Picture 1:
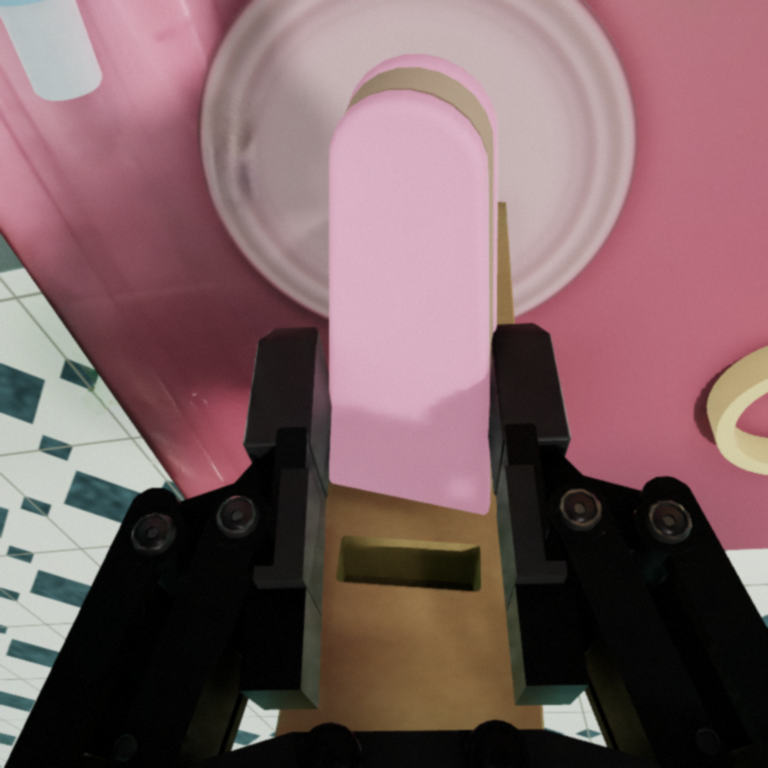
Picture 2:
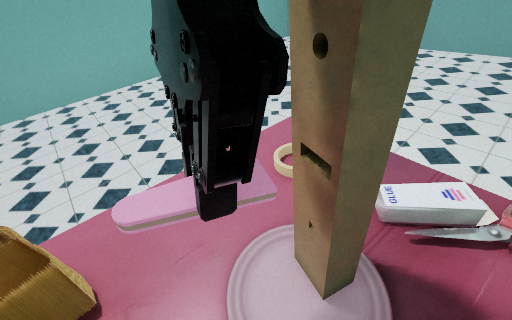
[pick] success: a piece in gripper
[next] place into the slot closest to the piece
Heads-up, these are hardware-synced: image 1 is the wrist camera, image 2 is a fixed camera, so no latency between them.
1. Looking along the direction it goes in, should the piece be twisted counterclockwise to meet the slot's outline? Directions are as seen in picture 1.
Yes.
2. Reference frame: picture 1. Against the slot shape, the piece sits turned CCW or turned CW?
CW
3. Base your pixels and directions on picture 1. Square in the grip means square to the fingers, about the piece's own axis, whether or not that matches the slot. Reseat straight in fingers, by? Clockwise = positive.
-14°
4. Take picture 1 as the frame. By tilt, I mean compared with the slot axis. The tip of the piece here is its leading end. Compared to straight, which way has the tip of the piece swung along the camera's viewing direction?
Away from the camera
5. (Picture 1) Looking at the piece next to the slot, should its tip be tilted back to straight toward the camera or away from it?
Its tip should be tilted back toward the camera.
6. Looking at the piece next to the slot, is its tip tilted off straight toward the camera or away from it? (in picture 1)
Its tip is tilted off away from the camera.
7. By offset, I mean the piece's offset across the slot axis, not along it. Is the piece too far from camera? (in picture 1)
No
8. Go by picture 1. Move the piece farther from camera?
Yes
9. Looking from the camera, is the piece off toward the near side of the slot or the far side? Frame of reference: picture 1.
Near side
